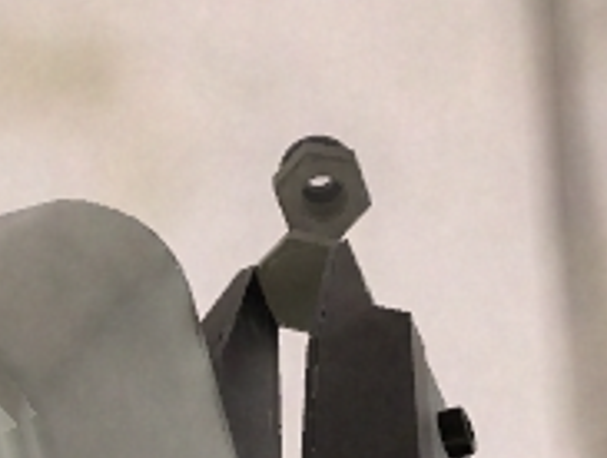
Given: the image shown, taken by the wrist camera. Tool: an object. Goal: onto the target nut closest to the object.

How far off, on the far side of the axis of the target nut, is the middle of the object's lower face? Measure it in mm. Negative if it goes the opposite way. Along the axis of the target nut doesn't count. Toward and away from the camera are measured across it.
-0.7
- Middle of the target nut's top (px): [323, 198]
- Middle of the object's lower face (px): [308, 276]
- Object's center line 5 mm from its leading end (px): [305, 290]
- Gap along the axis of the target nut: 29.9 mm
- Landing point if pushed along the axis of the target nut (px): [300, 196]
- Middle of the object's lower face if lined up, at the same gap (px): [334, 277]
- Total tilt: 8 degrees
